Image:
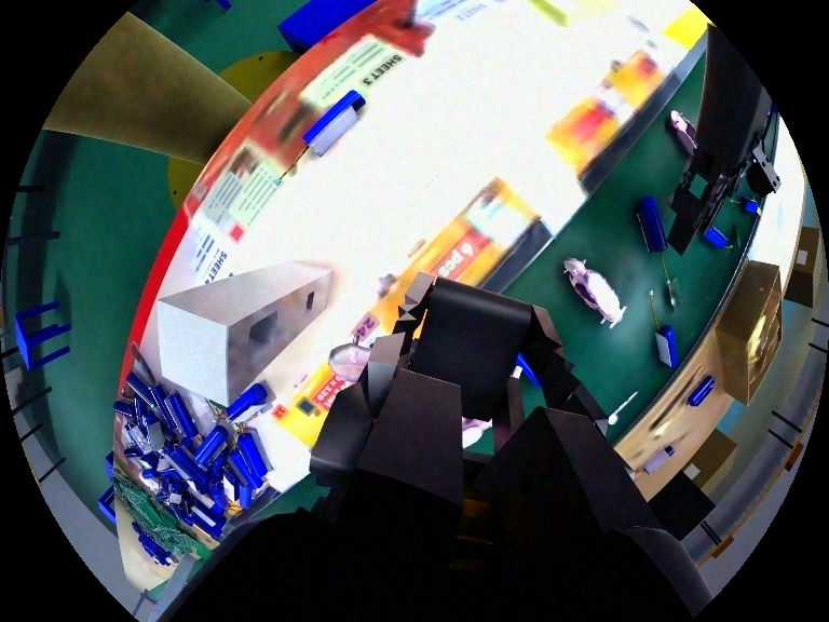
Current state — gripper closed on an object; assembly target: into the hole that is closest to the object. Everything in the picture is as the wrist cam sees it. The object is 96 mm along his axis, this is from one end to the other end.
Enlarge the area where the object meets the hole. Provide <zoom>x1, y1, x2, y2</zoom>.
<zoom>140, 230, 360, 450</zoom>
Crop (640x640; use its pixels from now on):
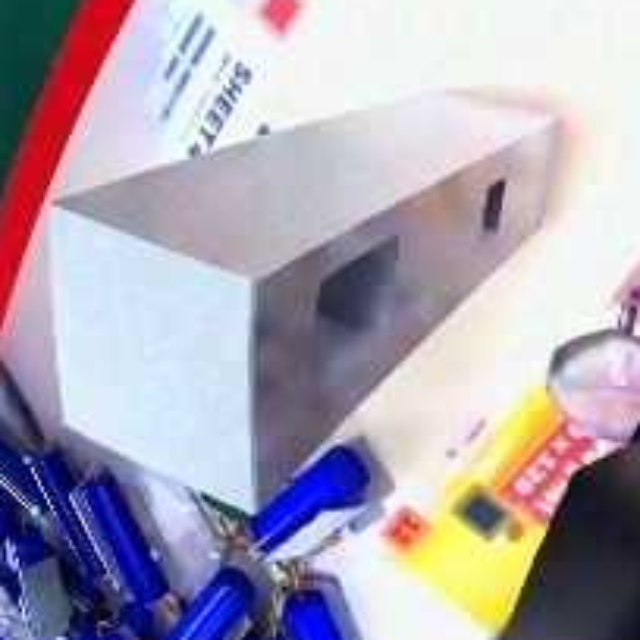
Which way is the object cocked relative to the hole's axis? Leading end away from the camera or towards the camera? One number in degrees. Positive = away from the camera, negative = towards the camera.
-7
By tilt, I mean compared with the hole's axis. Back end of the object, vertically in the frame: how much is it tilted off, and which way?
4°, up
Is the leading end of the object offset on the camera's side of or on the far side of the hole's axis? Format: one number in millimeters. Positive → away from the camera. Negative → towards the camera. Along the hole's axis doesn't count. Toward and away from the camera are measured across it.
-6
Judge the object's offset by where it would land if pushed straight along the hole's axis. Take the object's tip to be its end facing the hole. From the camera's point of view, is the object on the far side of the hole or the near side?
The near side
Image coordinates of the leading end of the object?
(549, 368)
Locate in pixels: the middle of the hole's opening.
(357, 311)
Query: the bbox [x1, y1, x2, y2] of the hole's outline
[309, 228, 402, 406]
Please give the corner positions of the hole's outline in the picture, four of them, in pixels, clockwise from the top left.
(315, 283), (402, 228), (390, 333), (309, 406)
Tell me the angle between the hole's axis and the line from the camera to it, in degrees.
67
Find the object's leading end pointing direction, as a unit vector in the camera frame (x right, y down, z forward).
[-0.95, -0.21, -0.21]
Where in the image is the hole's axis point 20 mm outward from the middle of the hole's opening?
(462, 344)
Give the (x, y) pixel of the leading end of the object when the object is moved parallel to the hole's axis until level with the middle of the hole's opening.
(343, 306)
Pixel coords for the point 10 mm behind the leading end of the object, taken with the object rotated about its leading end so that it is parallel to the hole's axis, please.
(610, 385)
